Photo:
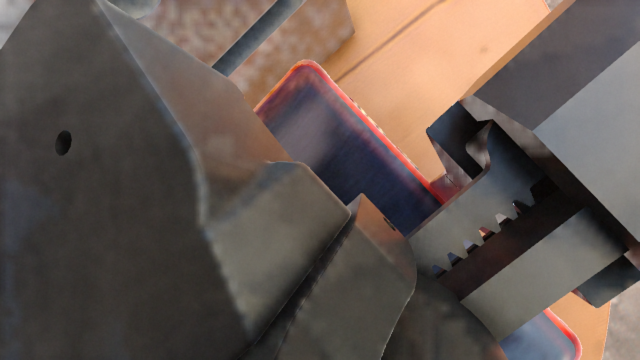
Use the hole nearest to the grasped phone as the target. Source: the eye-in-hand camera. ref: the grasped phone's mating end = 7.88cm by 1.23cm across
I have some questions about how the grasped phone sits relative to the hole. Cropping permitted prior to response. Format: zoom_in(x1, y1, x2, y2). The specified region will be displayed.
zoom_in(120, 0, 360, 240)
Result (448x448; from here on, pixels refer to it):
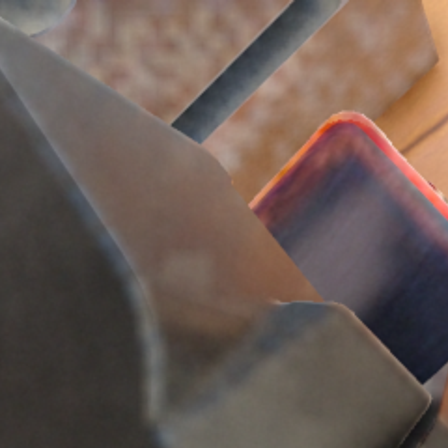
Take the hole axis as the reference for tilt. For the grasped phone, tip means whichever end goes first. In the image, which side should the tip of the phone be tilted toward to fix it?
Right
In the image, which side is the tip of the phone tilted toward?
Left
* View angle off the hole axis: 61°
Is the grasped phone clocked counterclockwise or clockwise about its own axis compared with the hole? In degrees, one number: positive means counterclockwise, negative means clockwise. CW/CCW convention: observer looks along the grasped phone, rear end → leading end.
1
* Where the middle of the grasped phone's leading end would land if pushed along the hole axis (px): (204, 155)
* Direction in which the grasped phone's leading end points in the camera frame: [-0.65, -0.74, 0.15]
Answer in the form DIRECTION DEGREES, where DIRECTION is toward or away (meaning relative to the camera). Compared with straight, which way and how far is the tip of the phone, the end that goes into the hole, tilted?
away 3
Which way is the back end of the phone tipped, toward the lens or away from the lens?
Toward the lens
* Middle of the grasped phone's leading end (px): (248, 210)
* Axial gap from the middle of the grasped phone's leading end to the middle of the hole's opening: 1.93 cm
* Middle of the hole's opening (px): (211, 109)
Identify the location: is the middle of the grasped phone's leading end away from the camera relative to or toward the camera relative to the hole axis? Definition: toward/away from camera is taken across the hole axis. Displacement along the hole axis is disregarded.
Away
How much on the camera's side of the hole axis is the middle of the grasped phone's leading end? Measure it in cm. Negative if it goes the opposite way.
-1.60
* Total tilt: 4°
